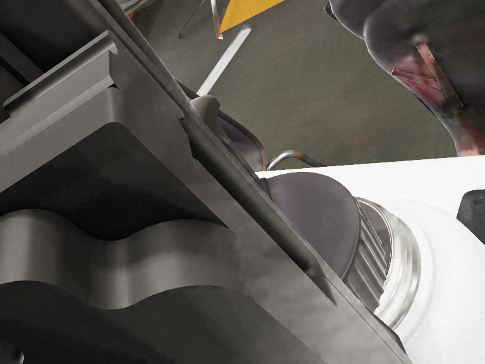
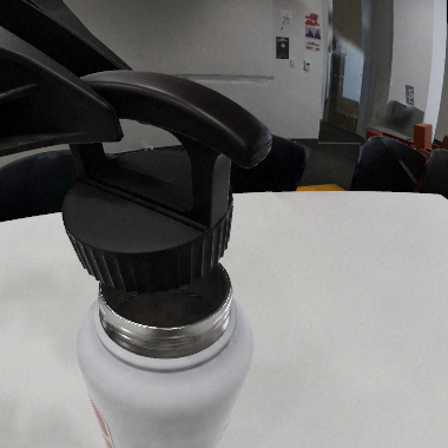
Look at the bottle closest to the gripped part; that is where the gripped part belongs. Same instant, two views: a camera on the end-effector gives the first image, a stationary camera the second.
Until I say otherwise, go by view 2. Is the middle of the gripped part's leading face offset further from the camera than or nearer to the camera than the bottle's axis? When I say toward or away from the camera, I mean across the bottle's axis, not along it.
further
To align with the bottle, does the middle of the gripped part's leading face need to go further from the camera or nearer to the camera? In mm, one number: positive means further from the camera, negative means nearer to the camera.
-15
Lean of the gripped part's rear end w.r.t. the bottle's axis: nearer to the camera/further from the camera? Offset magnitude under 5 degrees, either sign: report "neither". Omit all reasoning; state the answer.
nearer
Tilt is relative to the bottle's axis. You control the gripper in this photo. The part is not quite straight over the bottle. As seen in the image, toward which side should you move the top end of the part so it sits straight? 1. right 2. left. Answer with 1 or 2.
1
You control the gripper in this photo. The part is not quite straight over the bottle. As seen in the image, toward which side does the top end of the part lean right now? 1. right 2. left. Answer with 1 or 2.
2
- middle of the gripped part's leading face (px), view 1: (292, 287)
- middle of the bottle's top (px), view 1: (325, 262)
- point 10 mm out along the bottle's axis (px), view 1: (309, 251)
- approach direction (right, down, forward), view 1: [0.67, 0.49, 0.56]
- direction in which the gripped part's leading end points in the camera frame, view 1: [0.52, 0.64, 0.56]
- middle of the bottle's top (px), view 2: (164, 279)
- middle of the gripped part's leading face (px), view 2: (151, 231)
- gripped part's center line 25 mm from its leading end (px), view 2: (143, 184)
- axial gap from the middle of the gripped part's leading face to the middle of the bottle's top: 15 mm
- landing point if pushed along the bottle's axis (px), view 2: (153, 259)
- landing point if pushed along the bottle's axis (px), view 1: (318, 303)
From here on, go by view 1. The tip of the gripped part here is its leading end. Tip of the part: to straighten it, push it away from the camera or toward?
Toward
